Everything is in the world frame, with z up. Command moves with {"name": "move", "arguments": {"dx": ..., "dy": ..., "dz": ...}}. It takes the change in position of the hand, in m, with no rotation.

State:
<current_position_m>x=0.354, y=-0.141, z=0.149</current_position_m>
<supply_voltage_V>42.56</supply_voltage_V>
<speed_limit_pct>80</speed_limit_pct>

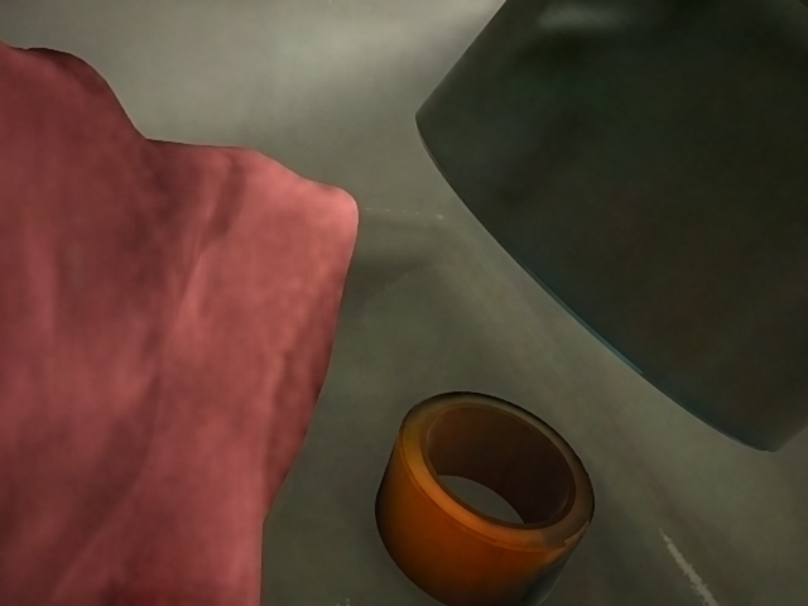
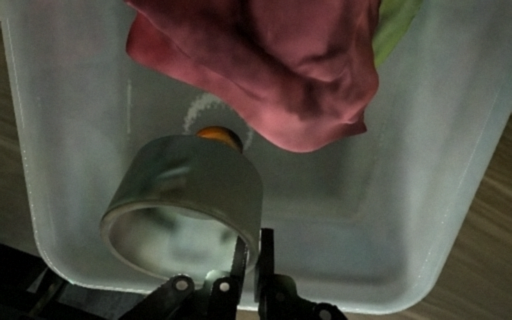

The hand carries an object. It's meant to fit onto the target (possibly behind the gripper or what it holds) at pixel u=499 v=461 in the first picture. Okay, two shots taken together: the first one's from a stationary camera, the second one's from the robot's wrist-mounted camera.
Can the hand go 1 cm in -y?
{"name": "move", "arguments": {"dx": 0.000, "dy": -0.010, "dz": 0.000}}

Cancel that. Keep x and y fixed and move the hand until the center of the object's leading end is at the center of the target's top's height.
{"name": "move", "arguments": {"dx": 0.000, "dy": 0.000, "dz": -0.054}}
